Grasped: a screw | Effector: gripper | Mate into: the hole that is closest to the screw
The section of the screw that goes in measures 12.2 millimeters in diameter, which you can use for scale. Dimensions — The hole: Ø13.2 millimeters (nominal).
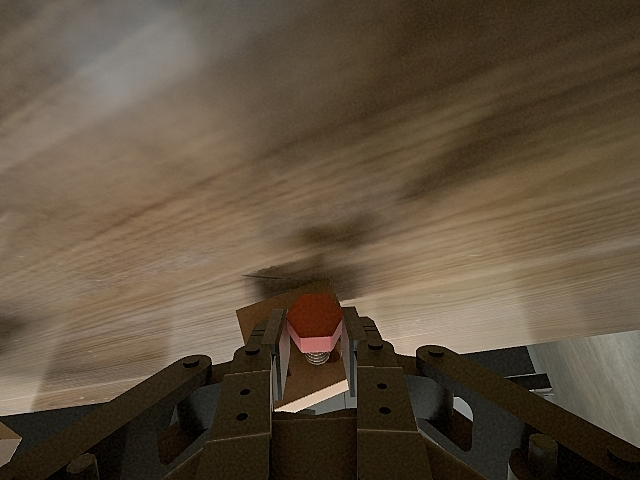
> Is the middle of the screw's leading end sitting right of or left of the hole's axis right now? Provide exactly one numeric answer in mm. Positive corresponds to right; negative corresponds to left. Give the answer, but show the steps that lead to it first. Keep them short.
Leading end at [317, 353], hole at [329, 349]
Gap along the axis ≈ 3.8 mm
Pushed straight in, it lands at [317, 355]
Its miss has a component of 12.4 px left
Scale that way ≈ 1.98 px/mm
Offset = 12.4 / 1.98 = 6.3 mm
Final answer: -6.3
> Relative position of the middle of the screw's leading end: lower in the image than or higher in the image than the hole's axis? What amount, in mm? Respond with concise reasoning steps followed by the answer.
Leading end at [317, 353], hole at [329, 349]
Gap along the axis ≈ 3.8 mm
Pushed straight in, it lands at [317, 355]
Its miss has a component of 5.9 px down in the image
Scale that way ≈ 2.03 px/mm
Offset = 5.9 / 2.03 = 2.9 mm
Final answer: 2.9 mm lower
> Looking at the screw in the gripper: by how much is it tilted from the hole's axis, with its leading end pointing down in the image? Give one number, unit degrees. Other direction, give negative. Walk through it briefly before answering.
Leading end at [317, 353]
30 mm back along its center line: [315, 319]
If it were straight, that would be at [317, 336]
The difference has a component of 17.8 px up in the image
At about 2.32 px/mm, that's 17.8 / 2.32 = 7.7 mm
Its tail end leans asin(7.7 / 30) = 15° that way, so its leading end points down in the image
Final answer: 15
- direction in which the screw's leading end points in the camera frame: [0.03, 0.72, 0.69]
